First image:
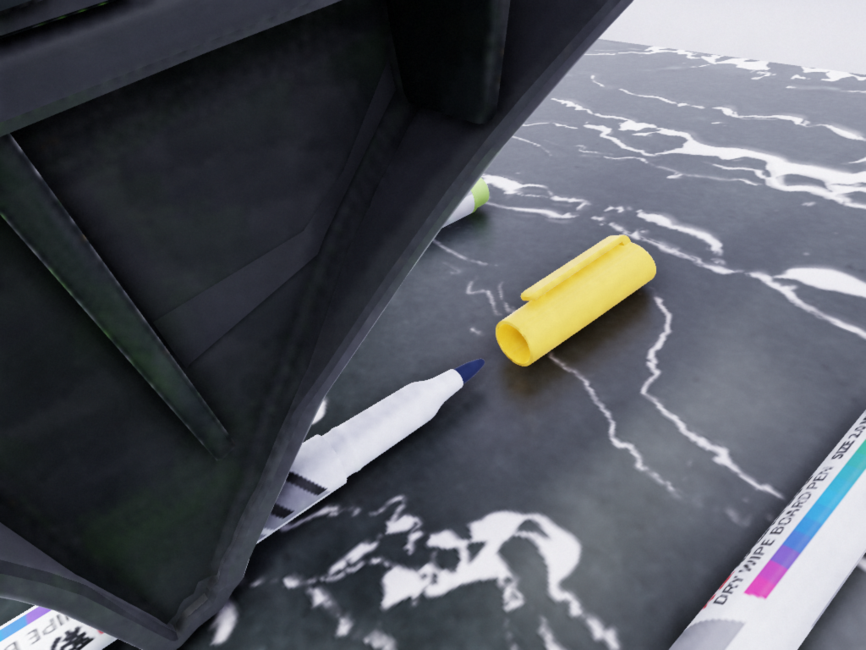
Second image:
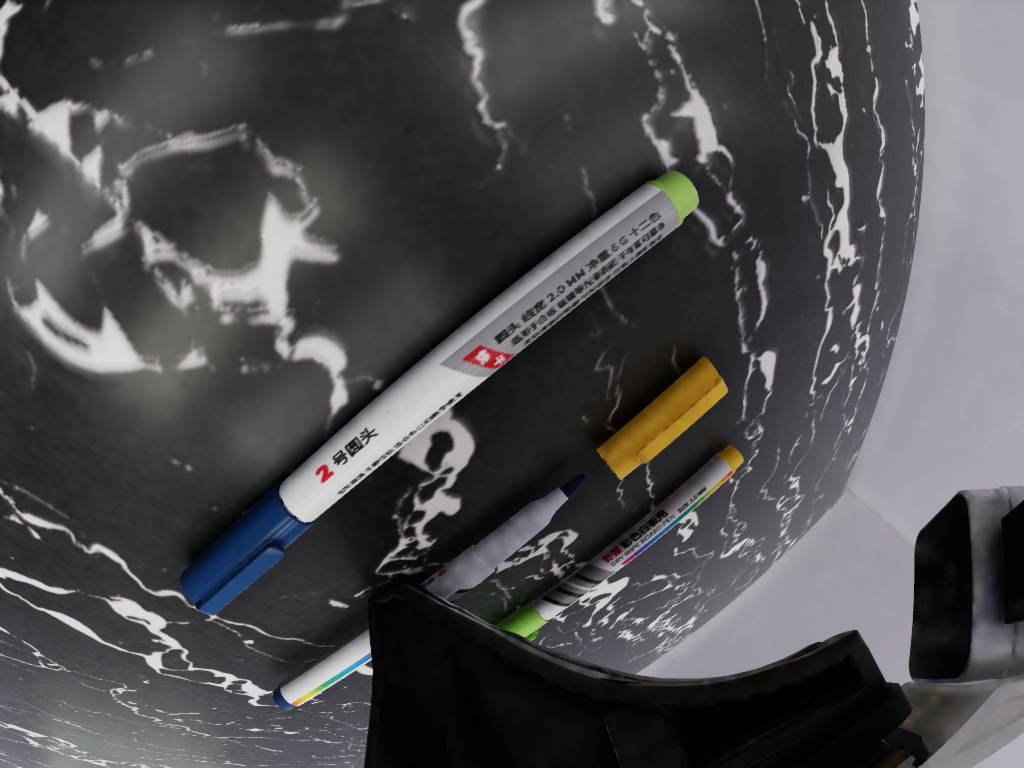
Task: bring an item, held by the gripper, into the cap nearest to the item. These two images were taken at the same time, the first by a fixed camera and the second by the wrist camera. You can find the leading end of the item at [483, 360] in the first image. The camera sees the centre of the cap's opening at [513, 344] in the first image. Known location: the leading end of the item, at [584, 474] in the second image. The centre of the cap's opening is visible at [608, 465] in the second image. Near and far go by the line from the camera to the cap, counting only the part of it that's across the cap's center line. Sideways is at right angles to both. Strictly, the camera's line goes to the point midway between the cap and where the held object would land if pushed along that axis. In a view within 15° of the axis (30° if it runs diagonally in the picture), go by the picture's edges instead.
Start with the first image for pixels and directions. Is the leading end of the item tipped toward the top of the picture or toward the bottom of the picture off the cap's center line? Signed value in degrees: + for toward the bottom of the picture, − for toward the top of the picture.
1

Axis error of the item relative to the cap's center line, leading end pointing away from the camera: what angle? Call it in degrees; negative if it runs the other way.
2

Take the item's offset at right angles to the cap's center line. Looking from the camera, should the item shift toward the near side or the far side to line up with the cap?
Near side

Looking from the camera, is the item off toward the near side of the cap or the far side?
Far side
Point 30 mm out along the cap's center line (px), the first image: [398, 423]
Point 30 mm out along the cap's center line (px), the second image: [523, 530]
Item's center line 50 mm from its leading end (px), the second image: [449, 583]
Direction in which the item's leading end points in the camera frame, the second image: [0.76, -0.65, 0.01]
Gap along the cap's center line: 0.0068 m
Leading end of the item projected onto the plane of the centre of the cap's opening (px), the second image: [603, 459]
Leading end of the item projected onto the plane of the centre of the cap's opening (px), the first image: [507, 344]
